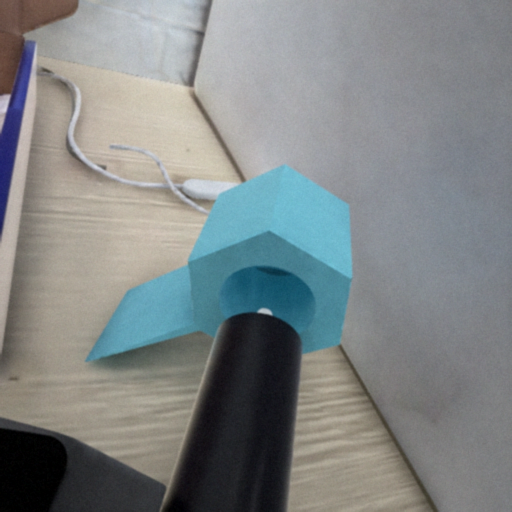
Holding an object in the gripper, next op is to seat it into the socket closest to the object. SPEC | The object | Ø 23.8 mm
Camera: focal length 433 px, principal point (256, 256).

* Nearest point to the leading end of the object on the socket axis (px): (266, 307)
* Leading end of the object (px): (264, 313)
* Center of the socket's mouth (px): (266, 305)
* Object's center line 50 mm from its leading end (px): (230, 486)
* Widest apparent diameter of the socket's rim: 99 px
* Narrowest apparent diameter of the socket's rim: 73 px
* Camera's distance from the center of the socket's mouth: 12.7 cm
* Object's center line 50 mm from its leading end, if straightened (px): (231, 484)

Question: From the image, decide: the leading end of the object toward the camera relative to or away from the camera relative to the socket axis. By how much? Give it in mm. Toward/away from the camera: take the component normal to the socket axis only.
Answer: Away, 2 mm
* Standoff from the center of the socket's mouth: 1 mm
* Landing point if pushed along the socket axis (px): (265, 311)
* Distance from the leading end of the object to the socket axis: 2 mm
